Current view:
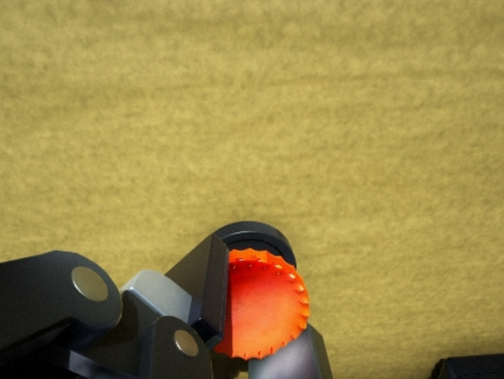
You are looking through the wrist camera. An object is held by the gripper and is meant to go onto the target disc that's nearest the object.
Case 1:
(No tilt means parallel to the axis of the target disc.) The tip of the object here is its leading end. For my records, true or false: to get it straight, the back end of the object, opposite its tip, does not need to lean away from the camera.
False
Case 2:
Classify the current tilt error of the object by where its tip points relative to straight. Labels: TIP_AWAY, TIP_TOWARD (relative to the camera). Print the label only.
TIP_AWAY
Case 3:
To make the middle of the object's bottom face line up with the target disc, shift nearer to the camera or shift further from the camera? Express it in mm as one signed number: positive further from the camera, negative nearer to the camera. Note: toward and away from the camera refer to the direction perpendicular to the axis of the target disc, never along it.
6.5
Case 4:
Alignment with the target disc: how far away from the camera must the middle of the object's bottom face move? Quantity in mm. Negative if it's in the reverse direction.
6.5
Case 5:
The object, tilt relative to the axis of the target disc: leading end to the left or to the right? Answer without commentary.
Right
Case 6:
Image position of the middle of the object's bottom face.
(248, 299)
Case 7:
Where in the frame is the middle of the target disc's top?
(247, 274)
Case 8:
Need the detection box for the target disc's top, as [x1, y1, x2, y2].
[196, 230, 296, 311]
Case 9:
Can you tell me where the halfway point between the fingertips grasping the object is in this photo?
(240, 307)
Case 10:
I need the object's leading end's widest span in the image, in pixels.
118
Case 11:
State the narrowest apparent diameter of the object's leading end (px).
99
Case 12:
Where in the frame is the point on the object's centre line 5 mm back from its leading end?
(247, 310)
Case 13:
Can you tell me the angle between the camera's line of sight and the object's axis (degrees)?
33
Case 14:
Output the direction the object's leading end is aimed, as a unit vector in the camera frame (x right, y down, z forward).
[0.06, -0.47, 0.88]
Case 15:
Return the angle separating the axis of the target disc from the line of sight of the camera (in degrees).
37
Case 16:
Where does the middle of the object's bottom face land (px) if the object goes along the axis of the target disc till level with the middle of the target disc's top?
(241, 258)
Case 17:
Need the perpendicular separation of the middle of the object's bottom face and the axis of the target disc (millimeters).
6.6
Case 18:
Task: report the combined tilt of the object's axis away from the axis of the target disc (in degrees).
10
